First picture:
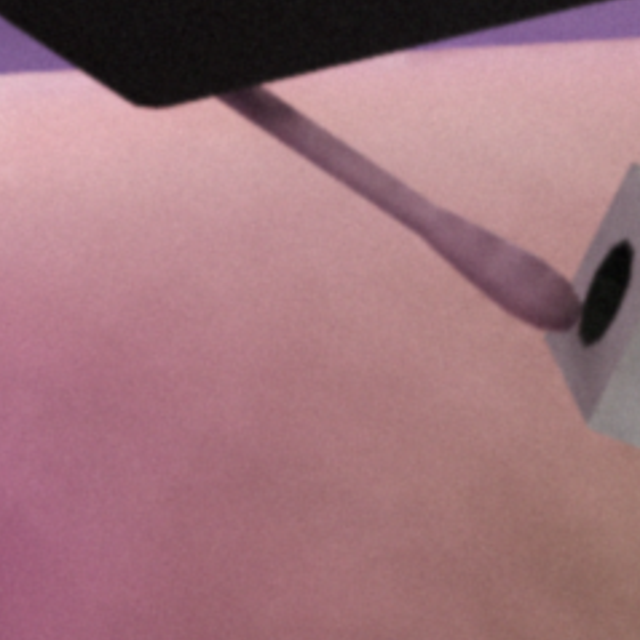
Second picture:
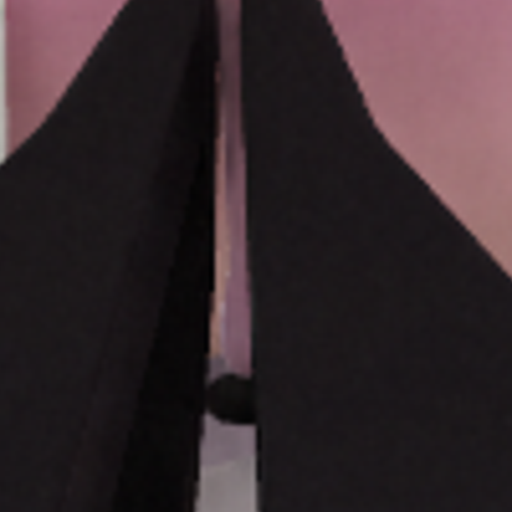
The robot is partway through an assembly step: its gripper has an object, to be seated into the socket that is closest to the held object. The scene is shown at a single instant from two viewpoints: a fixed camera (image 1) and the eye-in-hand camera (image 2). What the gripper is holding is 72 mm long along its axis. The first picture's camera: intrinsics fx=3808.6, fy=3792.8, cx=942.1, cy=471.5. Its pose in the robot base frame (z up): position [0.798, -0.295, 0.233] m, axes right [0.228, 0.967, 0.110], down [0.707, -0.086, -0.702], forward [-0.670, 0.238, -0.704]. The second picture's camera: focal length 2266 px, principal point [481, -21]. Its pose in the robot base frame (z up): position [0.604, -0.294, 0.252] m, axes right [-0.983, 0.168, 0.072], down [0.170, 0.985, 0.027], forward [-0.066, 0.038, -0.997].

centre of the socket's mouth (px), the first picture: [606, 293]
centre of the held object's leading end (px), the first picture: [575, 321]
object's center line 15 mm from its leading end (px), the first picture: [404, 203]
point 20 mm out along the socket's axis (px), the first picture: [327, 183]
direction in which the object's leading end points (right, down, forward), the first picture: [0.68, 0.48, 0.55]
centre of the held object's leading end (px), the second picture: [246, 369]
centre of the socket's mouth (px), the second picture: [246, 397]
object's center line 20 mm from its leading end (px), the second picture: [240, 210]
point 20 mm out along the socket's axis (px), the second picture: [240, 194]
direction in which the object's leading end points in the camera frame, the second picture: [-0.04, 0.74, 0.67]
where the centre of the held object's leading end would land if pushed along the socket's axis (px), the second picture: [246, 374]
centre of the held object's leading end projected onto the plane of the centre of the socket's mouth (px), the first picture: [583, 324]
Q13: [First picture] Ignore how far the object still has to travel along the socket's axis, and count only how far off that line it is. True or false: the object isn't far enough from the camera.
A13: False
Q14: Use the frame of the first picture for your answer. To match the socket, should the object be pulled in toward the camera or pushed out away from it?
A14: Pulled in
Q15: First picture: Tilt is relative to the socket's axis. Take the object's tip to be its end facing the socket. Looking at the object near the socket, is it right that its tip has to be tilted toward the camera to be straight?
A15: Yes
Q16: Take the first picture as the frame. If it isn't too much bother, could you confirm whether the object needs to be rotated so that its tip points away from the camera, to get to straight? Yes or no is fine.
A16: No
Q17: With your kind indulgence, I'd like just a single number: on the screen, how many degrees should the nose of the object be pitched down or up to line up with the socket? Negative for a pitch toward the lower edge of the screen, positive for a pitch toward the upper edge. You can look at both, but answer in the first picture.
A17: +12°
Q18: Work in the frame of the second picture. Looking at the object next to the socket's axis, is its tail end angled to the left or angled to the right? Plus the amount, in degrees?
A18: 1 degree left
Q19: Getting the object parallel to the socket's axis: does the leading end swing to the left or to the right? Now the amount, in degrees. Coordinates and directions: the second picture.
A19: 1 degree left
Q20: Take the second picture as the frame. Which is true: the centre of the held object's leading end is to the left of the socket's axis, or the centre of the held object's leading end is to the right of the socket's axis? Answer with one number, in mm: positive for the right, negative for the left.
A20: 0
